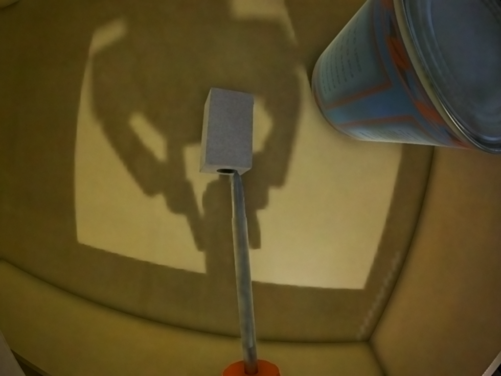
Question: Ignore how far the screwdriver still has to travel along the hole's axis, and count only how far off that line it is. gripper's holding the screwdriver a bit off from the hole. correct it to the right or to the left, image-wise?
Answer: to the left
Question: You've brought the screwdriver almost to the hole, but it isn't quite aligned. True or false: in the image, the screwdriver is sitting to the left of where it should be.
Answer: False
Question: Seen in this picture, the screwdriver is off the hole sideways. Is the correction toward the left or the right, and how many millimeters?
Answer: Toward the left, 4.3 mm
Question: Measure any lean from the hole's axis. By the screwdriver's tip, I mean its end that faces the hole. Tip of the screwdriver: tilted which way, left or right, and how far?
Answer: 5° to the left
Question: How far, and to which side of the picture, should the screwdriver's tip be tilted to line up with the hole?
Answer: 5° to the right
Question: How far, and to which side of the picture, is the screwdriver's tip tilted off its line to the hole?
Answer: 5° to the left
